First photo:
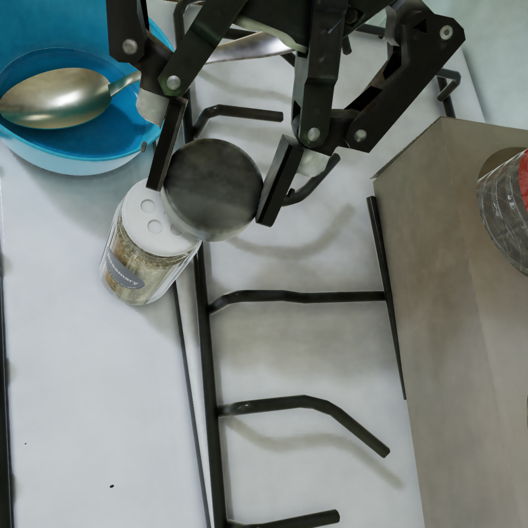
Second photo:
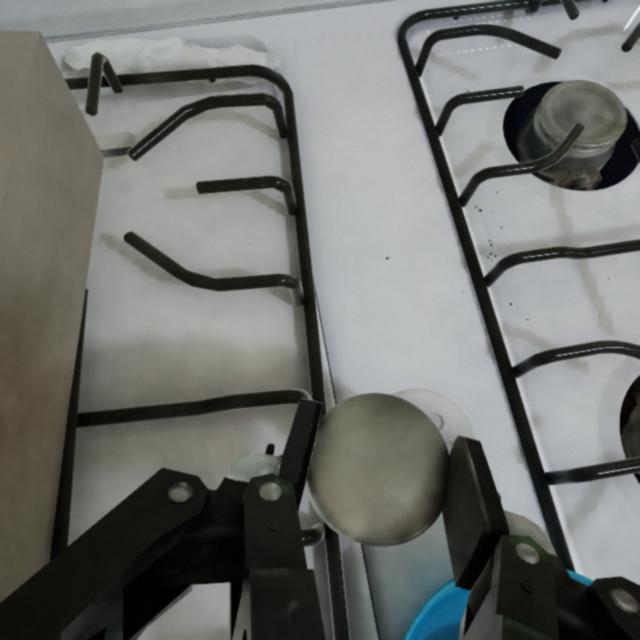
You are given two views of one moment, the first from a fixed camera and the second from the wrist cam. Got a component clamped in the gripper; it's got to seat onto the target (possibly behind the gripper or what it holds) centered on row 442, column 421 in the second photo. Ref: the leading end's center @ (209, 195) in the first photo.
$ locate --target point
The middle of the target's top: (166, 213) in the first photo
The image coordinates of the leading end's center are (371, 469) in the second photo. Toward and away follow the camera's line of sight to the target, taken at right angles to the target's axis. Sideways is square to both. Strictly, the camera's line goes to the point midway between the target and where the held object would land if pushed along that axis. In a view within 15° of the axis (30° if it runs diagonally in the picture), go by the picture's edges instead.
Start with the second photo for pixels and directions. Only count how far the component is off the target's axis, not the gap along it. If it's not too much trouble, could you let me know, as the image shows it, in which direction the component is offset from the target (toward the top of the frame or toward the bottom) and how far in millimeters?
Toward the bottom of the frame, 9.1 mm

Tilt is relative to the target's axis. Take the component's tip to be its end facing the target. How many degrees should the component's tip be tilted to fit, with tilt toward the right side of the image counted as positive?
5°

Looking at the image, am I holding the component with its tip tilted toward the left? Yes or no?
Yes
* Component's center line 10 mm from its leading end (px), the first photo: (213, 187)
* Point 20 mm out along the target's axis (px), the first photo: (176, 194)
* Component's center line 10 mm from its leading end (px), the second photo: (377, 466)
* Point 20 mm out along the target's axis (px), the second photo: (435, 436)
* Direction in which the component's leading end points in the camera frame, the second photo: [-0.09, 0.40, 0.91]
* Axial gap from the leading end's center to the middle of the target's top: 5.6 mm
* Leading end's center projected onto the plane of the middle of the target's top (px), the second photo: (369, 470)
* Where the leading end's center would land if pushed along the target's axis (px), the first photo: (206, 200)

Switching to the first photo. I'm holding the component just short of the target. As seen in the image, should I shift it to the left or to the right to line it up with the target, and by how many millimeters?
To the left, 12.6 mm

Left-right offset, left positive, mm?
-12.6 mm
